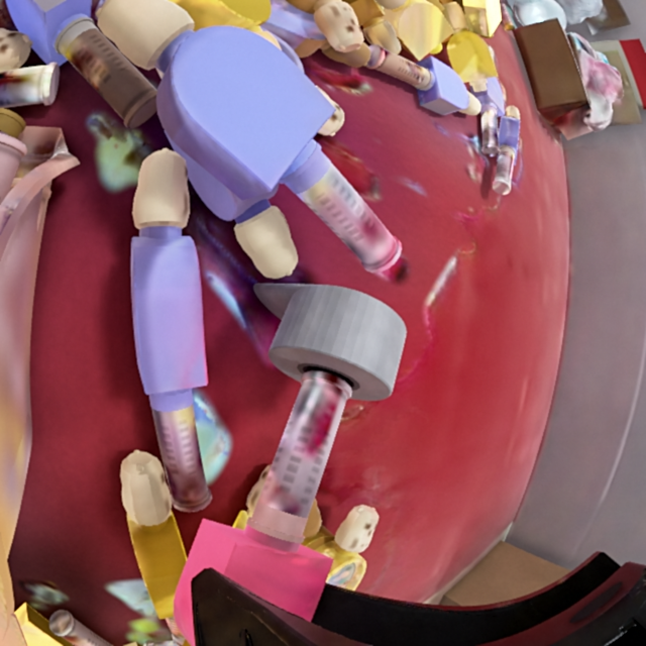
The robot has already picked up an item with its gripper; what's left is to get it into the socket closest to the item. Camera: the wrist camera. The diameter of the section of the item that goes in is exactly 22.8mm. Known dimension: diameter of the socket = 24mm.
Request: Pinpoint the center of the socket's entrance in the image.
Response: x=328, y=377
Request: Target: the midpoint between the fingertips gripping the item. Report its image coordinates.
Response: x=270, y=573
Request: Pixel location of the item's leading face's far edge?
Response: x=324, y=390
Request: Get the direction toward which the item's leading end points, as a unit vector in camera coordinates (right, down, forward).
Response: [0.30, -0.81, 0.51]
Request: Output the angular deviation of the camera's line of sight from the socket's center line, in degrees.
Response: 74
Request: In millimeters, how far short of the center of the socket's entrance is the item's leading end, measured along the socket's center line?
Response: 2 mm
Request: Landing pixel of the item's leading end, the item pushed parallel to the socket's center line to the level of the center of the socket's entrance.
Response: x=328, y=378
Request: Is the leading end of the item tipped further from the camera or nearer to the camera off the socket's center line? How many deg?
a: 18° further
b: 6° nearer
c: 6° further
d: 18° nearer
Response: c
